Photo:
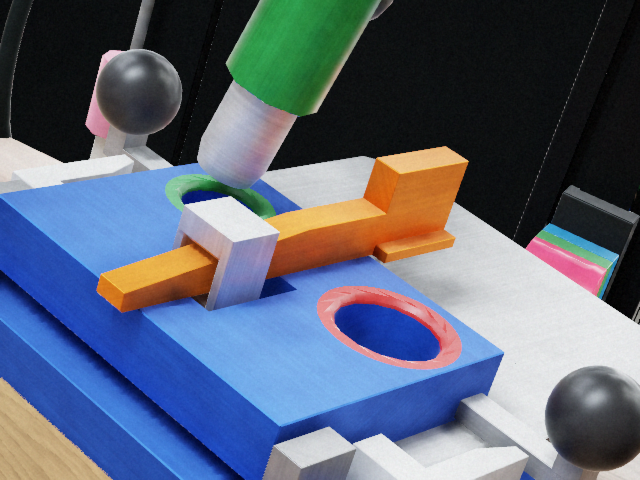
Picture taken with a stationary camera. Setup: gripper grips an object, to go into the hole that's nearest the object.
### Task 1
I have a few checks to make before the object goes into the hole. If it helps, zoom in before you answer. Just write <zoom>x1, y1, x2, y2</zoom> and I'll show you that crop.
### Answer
<zoom>90, 0, 440, 350</zoom>
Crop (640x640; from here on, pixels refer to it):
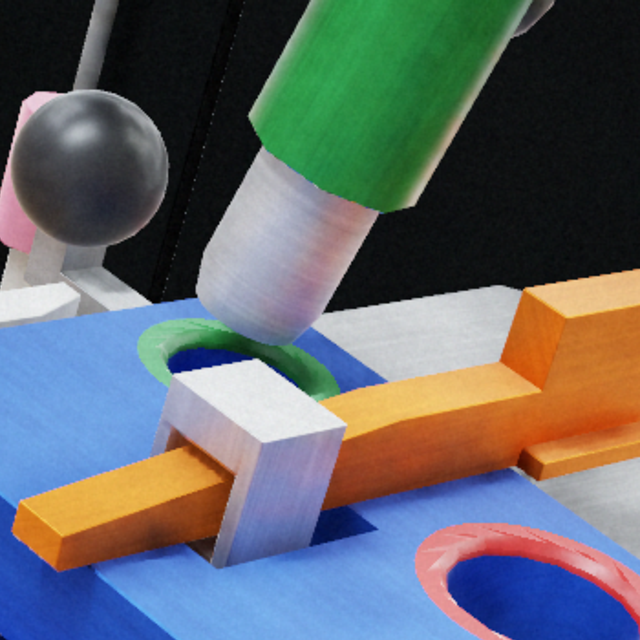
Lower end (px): (244, 315)
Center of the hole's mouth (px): (239, 369)
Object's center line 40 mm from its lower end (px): (392, 52)
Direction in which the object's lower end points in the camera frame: [-0.48, 0.80, 0.36]
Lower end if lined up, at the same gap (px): (251, 328)
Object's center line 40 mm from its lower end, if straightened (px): (327, 31)
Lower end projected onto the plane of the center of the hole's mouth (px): (232, 356)

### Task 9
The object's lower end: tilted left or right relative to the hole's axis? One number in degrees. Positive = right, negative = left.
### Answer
-12

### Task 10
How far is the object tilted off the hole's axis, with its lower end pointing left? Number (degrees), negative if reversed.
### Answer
12

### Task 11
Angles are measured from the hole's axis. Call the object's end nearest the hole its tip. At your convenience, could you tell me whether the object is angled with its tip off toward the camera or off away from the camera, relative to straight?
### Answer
Toward

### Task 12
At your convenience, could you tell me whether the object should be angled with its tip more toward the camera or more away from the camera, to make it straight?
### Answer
Away

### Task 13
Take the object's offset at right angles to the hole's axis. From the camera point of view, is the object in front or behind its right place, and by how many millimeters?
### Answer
Behind, 3 mm

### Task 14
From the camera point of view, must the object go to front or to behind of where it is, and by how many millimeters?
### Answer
To front, 3 mm
